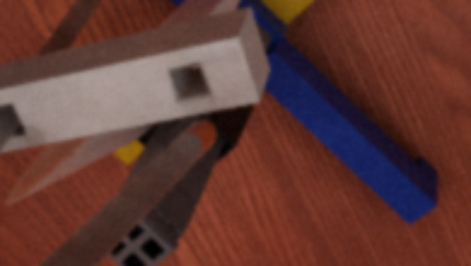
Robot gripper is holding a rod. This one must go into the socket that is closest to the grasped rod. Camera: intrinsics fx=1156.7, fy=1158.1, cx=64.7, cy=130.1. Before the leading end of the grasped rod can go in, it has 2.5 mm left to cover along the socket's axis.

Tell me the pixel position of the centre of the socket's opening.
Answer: (188, 83)
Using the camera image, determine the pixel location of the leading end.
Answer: (208, 128)
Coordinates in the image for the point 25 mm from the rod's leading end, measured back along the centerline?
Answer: (172, 163)
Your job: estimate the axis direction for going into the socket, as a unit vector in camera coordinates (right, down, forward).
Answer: [0.29, -0.46, 0.84]
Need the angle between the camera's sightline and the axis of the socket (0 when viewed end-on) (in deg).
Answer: 28
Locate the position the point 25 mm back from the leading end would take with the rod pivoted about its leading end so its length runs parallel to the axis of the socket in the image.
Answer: (180, 196)
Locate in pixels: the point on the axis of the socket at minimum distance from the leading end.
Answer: (185, 88)
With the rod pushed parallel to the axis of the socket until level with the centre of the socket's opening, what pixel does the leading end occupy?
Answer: (210, 122)
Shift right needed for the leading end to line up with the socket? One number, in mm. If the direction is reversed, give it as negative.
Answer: -6.7
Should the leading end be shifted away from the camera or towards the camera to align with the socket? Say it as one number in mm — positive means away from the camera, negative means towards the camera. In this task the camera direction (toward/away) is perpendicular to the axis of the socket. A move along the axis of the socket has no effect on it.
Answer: -6.0
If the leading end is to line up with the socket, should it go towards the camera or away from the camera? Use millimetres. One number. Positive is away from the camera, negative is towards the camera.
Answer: -6.0
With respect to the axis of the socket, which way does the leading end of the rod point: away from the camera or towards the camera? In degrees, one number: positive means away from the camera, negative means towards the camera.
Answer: +12
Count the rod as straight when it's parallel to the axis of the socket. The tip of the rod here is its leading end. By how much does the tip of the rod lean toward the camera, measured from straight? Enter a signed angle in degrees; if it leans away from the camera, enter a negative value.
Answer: -12°
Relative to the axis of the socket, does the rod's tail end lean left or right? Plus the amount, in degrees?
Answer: 8° left
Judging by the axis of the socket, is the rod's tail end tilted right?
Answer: No
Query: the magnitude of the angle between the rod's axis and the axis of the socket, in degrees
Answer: 14
